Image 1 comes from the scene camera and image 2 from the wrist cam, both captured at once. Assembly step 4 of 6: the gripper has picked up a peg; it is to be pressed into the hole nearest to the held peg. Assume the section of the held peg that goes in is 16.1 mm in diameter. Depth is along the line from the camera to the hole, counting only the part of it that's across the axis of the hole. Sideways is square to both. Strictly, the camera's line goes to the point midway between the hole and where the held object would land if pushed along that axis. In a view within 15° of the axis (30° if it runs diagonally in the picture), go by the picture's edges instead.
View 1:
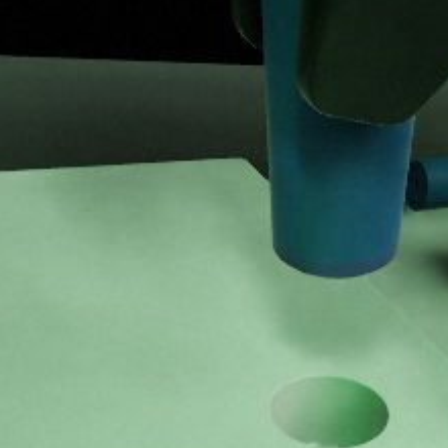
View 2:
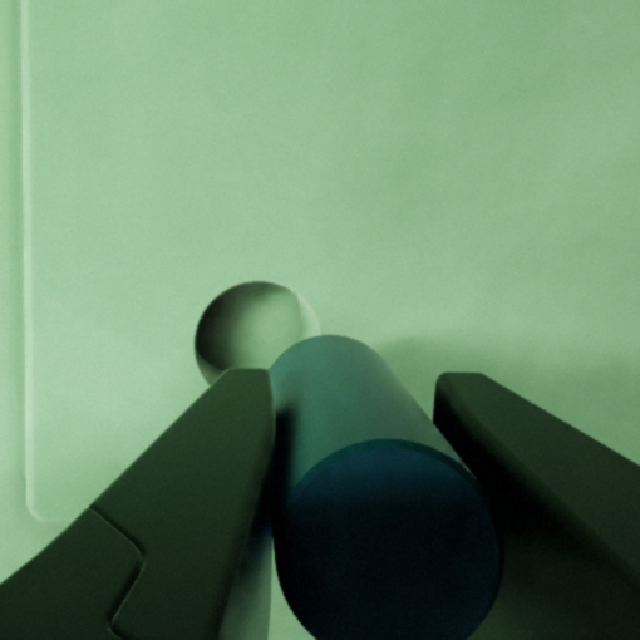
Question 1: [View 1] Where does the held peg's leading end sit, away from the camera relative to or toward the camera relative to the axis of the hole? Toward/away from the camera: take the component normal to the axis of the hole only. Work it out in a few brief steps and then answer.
View 1: leading end at [335, 244], hole at [329, 408]
View 2: leading end at [330, 404], hole at [257, 343]
Let g be the gap along the axis, d the offset away from view 1's camera, and s the offset to the right in view 1
s ≈ -1.2 mm
In view 1 it looks 20.9 mm out along the axis: 0.8 g + 0.61 d + 0.01 s = 20.9
In view 2 it looks 3.9 mm across the axis (right is positive): 0.58 d - 0.82 s = 3.9
Solving: g = 22.3 mm, d = 5.0 mm
So: away
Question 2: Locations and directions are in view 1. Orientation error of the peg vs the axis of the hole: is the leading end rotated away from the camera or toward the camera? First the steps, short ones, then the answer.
Leading end at [335, 244]
10 mm back along its center line: [338, 168]
If it were straight, that would be at [342, 164]
The difference has a component of 4.0 px toward the camera
At about 2.57 px/mm, that's 4.0 / 2.57 = 1.6 mm
Its tail end leans asin(1.6 / 10) = 9° that way, so its leading end points away from the camera
So: away
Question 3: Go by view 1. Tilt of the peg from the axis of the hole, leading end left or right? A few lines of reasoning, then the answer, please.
Leading end at [335, 244]
10 mm back along its center line: [338, 168]
If it were straight, that would be at [342, 164]
The difference has a component of 2.9 px left
At about 8.55 px/mm, that's 2.9 / 8.55 = 0.3 mm
Its tail end leans asin(0.3 / 10) = 2° that way, so its leading end points right
So: right
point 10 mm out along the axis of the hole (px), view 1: [335, 348]
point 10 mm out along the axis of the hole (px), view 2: [269, 364]
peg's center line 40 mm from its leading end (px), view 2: [374, 517]
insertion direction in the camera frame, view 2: [-0.08, -0.10, 0.99]
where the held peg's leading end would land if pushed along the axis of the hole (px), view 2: [295, 351]
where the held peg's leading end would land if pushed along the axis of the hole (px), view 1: [322, 387]
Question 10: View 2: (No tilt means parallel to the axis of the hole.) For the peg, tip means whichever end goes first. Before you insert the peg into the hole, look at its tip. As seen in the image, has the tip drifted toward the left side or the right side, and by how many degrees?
The right side, 3 degrees
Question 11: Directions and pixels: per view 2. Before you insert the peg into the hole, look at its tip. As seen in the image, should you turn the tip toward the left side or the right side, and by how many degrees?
The left side, 3 degrees
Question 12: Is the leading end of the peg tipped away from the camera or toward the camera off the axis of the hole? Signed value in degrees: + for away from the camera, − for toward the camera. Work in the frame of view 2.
9
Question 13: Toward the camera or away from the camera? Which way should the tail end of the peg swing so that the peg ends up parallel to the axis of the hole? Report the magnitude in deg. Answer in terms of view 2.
away, 9°
